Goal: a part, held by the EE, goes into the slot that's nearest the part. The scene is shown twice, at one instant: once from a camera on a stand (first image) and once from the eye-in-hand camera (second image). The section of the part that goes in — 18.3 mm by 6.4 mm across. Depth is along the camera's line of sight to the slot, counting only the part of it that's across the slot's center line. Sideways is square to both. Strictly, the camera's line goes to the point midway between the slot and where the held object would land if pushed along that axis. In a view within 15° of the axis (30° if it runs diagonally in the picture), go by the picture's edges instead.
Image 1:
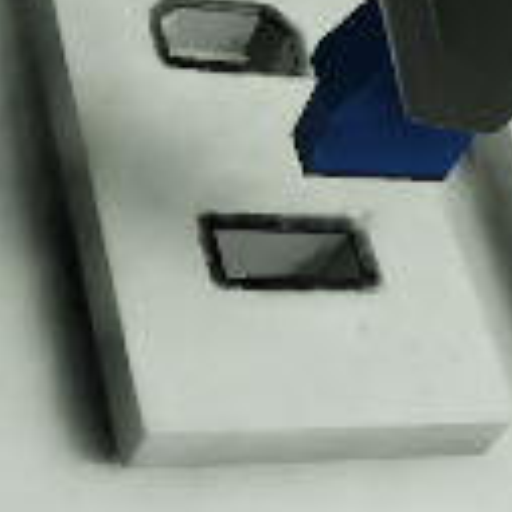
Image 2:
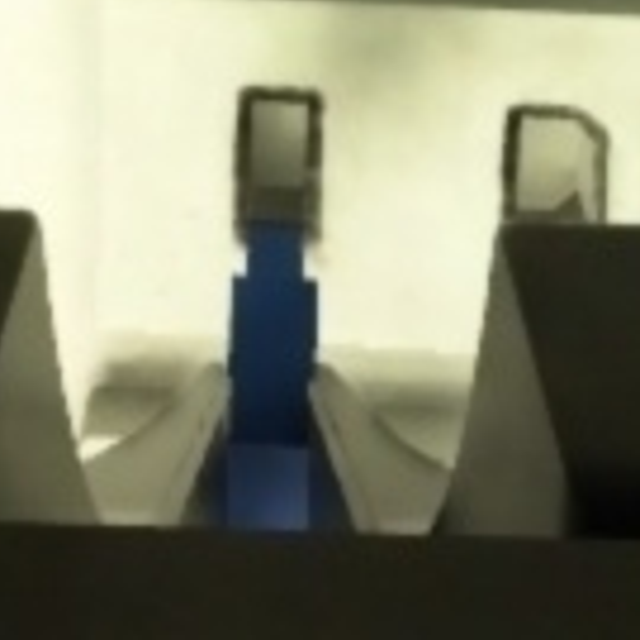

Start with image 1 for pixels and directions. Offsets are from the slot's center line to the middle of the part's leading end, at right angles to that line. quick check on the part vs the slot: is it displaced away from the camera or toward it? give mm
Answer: away from the camera, 2 mm
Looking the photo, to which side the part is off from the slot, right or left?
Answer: Right
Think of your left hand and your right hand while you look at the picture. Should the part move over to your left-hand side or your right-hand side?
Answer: It should move over to the left-hand side.
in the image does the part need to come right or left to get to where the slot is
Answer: left
